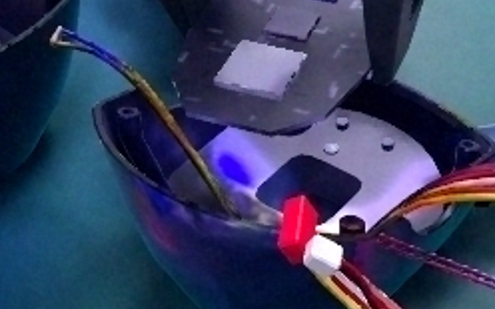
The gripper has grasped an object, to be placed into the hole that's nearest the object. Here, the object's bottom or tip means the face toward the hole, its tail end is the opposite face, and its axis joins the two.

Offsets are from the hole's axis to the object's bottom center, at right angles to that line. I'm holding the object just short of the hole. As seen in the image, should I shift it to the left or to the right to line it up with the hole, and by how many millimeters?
To the right, 4.1 mm
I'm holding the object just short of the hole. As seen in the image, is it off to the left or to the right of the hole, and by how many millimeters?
To the left, 4.1 mm
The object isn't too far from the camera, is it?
No, it isn't.
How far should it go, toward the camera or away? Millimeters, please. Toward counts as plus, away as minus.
-8.0 mm
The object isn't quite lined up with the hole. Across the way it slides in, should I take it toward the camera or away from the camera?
away
